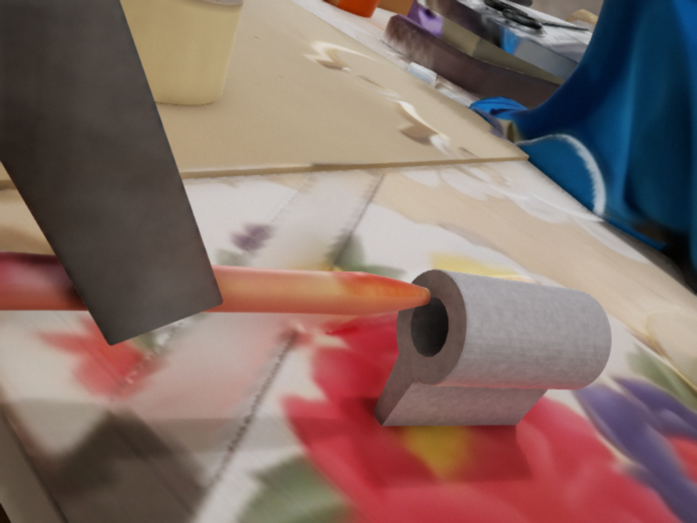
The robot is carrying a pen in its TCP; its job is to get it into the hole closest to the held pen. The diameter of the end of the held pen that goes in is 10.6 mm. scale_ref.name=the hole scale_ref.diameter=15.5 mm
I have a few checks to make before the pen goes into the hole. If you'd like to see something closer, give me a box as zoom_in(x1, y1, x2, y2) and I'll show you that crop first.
zoom_in(270, 150, 500, 380)
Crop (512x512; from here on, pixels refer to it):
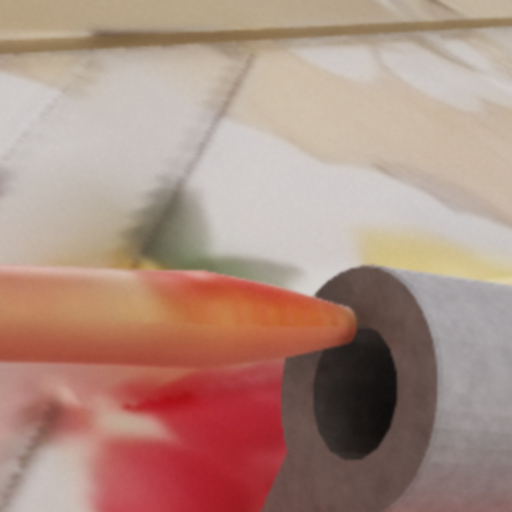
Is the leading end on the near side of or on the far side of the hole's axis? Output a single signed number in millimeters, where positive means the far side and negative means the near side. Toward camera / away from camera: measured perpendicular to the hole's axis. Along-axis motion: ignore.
1.1
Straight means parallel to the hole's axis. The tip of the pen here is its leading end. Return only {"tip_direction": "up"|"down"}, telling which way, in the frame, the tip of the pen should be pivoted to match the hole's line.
{"tip_direction": "down"}
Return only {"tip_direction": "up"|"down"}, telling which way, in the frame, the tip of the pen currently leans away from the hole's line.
{"tip_direction": "up"}
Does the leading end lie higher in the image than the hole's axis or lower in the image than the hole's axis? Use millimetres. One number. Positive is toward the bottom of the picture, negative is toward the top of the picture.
-7.5
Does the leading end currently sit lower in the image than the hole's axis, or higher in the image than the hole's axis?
Higher
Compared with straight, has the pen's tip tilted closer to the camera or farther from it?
Farther from the camera.
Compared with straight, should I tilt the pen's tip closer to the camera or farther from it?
Closer to the camera.
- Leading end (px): (344, 325)
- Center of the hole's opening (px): (353, 391)
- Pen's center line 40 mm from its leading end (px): (32, 314)
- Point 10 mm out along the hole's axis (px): (281, 385)
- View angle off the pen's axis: 51°
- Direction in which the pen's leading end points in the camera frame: [0.85, 0.06, 0.53]
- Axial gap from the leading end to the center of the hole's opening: 1.3 mm
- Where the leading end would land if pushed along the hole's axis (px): (353, 326)
